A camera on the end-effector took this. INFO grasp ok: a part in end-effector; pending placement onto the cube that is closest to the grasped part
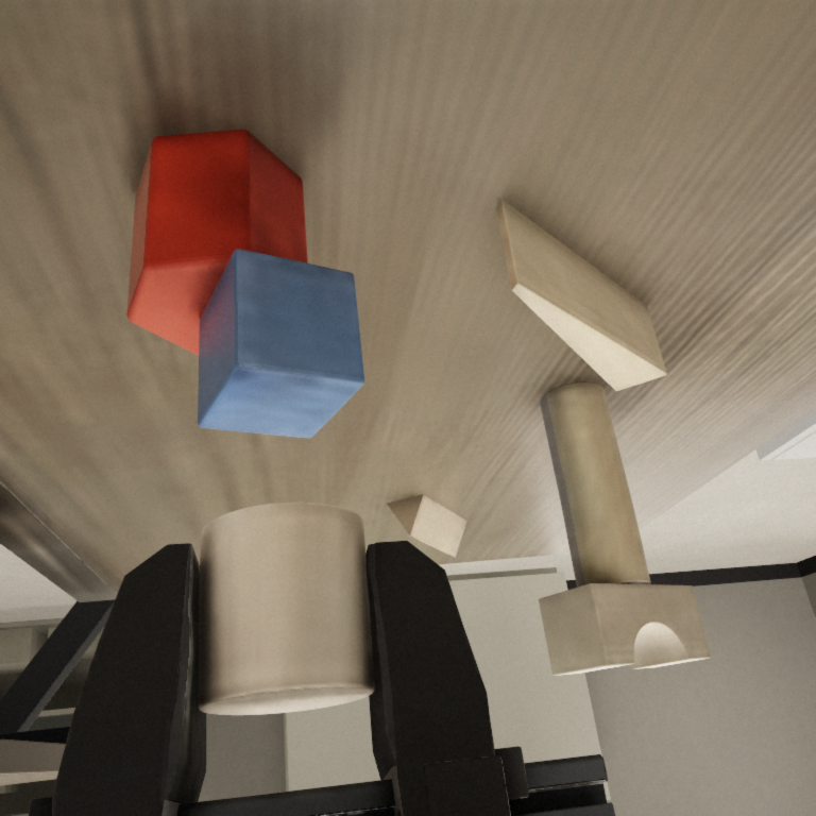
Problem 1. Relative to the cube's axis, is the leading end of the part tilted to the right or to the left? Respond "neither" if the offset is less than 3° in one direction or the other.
neither
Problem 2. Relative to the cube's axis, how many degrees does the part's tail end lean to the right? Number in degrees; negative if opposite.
0
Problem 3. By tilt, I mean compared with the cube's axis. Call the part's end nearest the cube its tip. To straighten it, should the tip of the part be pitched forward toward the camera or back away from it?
The tip should be pitched forward toward the camera.
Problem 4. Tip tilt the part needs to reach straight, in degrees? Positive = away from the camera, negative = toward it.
-3°
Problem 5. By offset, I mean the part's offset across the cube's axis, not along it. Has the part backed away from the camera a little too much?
No
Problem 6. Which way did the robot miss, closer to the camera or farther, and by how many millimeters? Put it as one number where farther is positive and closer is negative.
-13.0 mm
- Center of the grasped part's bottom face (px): (284, 531)
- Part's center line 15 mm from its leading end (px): (286, 613)
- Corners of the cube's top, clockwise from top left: (236, 364), (367, 384), (312, 441), (195, 429)
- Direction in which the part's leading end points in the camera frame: [-0.11, -0.88, 0.47]
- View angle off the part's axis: 71°
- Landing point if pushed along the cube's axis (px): (278, 379)
